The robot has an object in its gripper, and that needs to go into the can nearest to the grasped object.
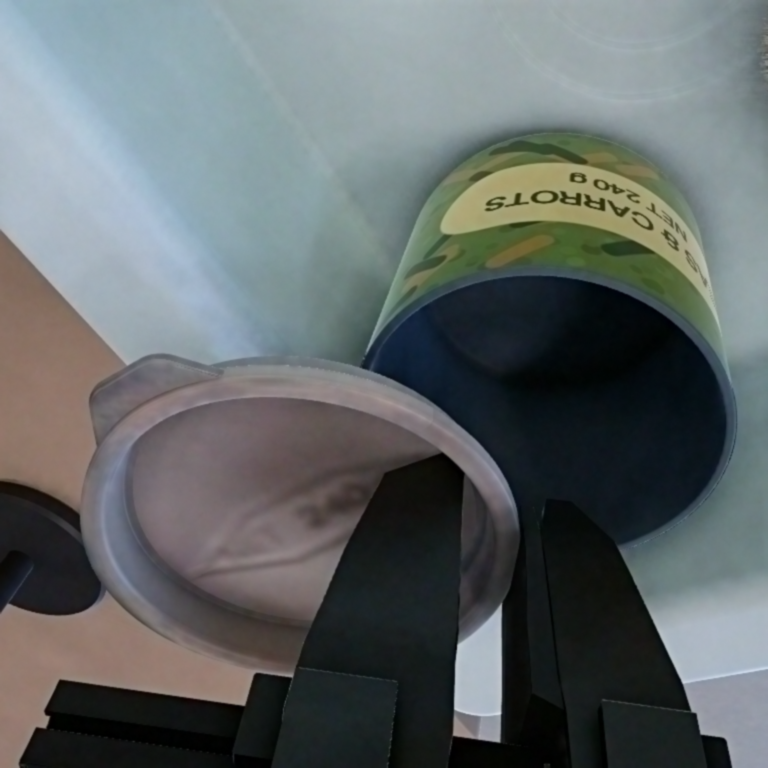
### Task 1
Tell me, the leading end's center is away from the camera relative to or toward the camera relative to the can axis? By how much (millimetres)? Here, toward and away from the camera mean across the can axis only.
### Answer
6 mm away

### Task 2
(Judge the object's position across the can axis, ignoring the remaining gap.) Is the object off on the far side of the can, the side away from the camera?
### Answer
Yes
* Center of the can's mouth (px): (535, 432)
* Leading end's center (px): (306, 505)
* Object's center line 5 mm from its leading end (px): (302, 530)
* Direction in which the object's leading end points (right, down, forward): [0.03, -0.62, 0.78]
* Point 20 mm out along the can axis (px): (527, 517)

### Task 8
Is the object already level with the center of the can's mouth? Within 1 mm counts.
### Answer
No
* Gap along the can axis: 23 mm
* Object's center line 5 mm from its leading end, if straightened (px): (297, 528)
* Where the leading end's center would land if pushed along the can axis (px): (341, 414)
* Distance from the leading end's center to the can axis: 34 mm
